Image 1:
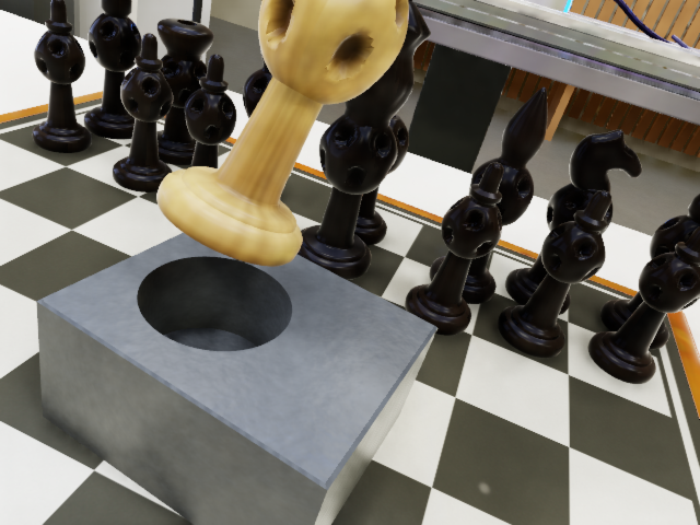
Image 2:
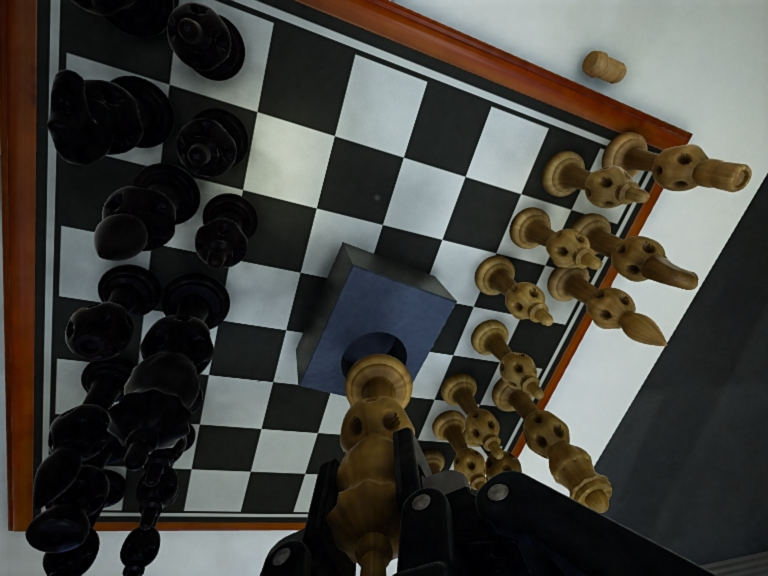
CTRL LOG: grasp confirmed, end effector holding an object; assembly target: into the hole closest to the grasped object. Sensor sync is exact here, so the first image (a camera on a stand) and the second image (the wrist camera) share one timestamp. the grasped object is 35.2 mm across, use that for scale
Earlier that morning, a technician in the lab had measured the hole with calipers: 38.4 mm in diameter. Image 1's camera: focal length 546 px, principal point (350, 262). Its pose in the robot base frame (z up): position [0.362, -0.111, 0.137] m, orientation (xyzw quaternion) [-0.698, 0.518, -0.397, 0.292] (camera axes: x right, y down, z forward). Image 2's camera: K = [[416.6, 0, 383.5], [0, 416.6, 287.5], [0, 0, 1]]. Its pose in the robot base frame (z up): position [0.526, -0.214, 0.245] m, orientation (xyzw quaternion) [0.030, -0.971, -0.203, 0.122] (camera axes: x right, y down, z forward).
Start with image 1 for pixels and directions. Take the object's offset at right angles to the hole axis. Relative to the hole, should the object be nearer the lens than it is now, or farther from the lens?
Nearer
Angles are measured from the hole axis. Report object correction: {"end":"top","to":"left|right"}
{"end":"top","to":"left"}
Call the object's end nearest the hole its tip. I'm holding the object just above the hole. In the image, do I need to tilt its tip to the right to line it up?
Yes
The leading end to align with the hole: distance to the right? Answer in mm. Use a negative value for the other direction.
1
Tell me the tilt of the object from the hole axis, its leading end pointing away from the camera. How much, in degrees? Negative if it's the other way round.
-11
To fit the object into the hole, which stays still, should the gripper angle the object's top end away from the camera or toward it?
Angle the top end 11 degrees toward the camera.
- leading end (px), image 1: (227, 227)
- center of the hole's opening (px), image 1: (217, 298)
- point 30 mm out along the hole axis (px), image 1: (234, 194)
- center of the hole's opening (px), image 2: (374, 361)
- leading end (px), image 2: (378, 384)
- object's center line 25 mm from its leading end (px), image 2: (378, 406)
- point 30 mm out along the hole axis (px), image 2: (386, 394)
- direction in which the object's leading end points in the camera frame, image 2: [0.00, -0.19, 0.98]
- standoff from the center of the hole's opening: 20 mm
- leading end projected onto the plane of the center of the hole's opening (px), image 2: (371, 363)
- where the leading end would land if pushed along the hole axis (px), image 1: (216, 294)
